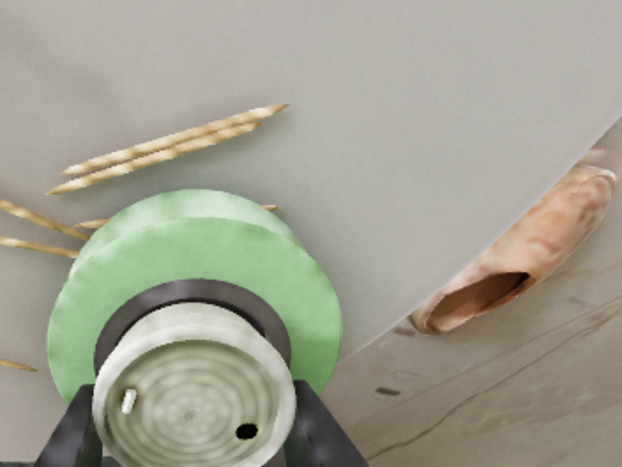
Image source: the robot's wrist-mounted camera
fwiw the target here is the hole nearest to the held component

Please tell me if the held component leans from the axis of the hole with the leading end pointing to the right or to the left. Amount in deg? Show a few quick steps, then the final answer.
Leading end at x=189, y=379
20 mm back along its center line: x=192, y=421
If it were straight, that would be at x=193, y=430
The difference has a component of 0.3 px to the left
At about 3.97 px/mm, that's 0.3 / 3.97 = 0.1 mm
Its rear end leans asin(0.1 / 20) = 0° that way
Answer: 0°
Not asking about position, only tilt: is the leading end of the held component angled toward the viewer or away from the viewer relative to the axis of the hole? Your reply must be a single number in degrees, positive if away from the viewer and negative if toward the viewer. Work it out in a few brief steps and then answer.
If it were straight, the held component would be seen about 40° from end-on
It's seen about 31° from end-on
Its rear end leans 40 - 31 = 9° toward the viewer, so its leading end points away from the viewer
Answer: 9
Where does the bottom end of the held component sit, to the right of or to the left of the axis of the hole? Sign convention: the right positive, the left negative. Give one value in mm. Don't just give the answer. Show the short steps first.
Leading end at x=189, y=379, hole at x=190, y=371
Gap along the axis ≈ 9.2 mm
Pushed straight in, it lands at x=188, y=360
Its miss has a component of 1.8 px to the left
Scale that way ≈ 3.14 px/mm
Offset = 1.8 / 3.14 = 0.6 mm
Answer: -0.6
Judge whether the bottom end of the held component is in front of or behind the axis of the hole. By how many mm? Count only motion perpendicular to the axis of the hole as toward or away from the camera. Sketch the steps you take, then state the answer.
Leading end at x=189, y=379, hole at x=190, y=371
Gap along the axis ≈ 9.2 mm
Pushed straight in, it lands at x=188, y=360
Its miss has a component of 11.1 px toward the viewer
Scale that way ≈ 2.47 px/mm
Offset = 11.1 / 2.47 = 4.5 mm
Answer: in front, 4.5 mm
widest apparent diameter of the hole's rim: 162 px
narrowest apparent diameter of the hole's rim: 127 px
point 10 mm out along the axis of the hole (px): x=192, y=392
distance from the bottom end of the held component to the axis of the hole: 4.5 mm
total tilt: 9°
